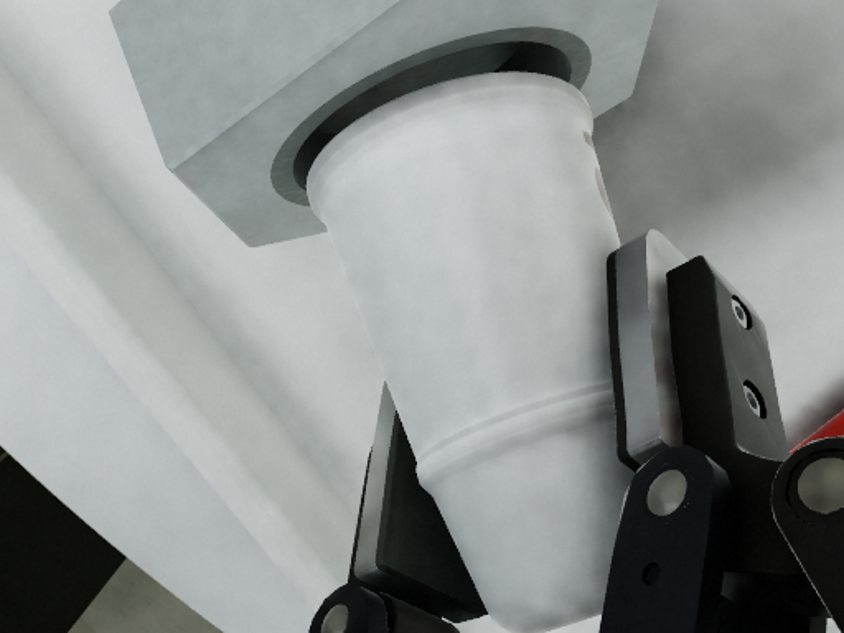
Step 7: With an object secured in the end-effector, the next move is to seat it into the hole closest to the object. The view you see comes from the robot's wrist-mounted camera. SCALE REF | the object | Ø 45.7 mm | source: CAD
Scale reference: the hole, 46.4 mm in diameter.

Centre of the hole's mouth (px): [435, 127]
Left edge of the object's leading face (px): [312, 202]

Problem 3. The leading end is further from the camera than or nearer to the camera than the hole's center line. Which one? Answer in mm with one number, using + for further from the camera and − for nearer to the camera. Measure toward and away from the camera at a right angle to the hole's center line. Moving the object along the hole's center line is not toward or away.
+1

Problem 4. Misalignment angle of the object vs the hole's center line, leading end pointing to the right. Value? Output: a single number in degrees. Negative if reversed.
+5
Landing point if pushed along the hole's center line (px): [438, 128]
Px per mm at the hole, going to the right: 6.4
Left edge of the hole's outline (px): [299, 186]

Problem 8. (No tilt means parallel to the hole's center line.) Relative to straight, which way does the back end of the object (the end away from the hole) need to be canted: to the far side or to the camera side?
Far side

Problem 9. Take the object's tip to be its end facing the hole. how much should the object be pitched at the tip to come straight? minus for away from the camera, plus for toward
+6°
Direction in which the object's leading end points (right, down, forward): [-0.30, -0.91, 0.29]
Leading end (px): [449, 155]
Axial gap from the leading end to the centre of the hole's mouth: 5 mm
